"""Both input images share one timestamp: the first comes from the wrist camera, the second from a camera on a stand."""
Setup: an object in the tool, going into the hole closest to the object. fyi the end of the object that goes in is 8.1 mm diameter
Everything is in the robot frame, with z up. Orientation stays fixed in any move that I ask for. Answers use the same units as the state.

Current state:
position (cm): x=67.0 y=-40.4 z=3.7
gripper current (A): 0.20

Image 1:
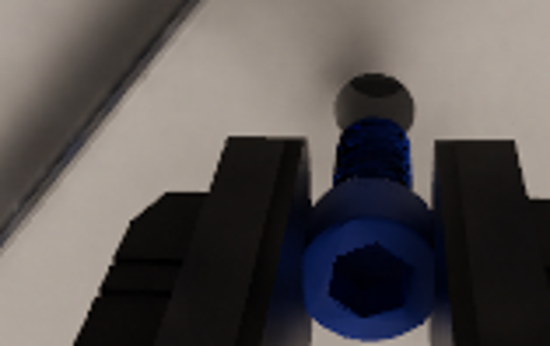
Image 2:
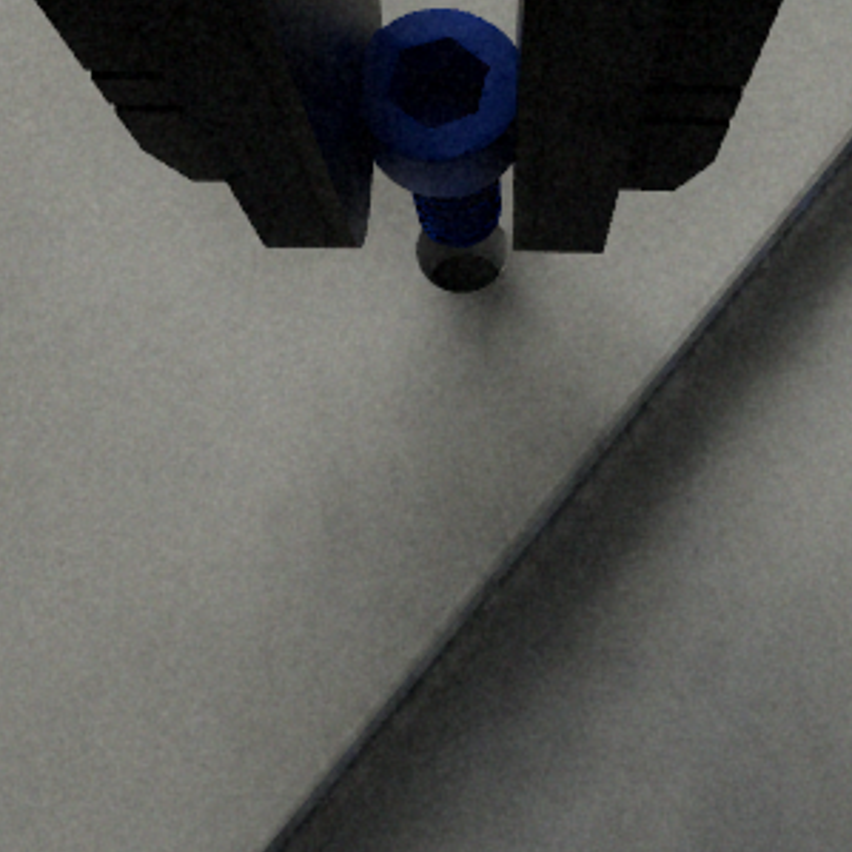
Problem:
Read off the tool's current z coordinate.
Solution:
3.7
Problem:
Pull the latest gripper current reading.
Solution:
0.20 A
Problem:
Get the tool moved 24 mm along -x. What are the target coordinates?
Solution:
x=64.6 y=-40.4 z=3.7
